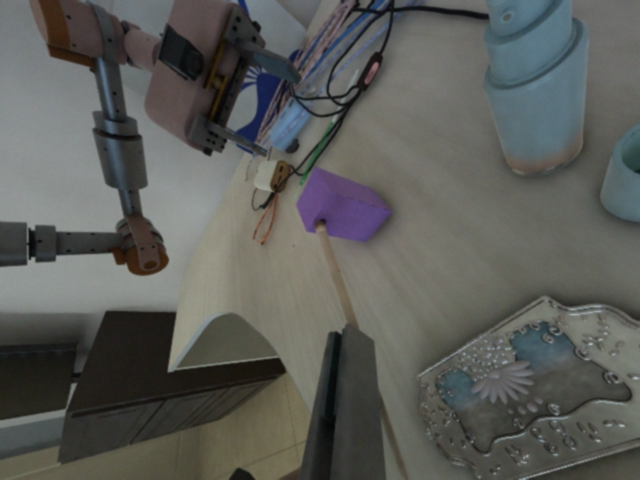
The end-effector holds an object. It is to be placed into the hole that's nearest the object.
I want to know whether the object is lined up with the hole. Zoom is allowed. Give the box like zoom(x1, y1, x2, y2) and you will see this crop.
zoom(280, 180, 380, 280)
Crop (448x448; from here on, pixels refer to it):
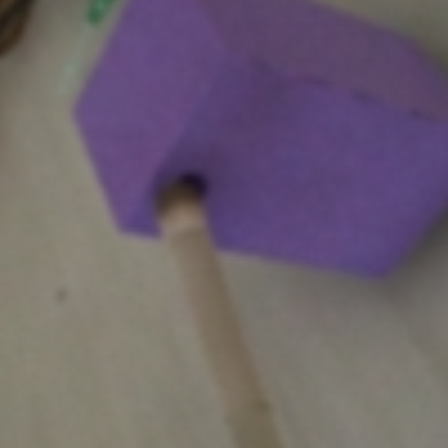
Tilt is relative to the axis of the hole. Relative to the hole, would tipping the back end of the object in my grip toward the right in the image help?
Yes
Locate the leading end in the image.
[171, 189]
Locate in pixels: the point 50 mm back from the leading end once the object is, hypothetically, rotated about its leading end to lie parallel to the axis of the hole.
[261, 384]
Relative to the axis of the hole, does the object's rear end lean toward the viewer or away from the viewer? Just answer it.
Away
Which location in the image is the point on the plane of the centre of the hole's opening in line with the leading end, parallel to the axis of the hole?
[169, 185]
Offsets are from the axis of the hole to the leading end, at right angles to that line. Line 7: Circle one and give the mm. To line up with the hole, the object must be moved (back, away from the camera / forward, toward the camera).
Back, away from the camera, 4.1 mm
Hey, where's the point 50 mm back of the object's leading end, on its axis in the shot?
[246, 410]
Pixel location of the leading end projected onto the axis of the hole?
[186, 197]
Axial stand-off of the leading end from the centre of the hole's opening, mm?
1.0 mm
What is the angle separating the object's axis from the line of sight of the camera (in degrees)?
53 degrees
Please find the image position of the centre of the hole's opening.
[185, 194]
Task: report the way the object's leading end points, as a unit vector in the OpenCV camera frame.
[-0.26, -0.81, 0.53]
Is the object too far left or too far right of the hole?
left
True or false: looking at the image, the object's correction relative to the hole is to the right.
True
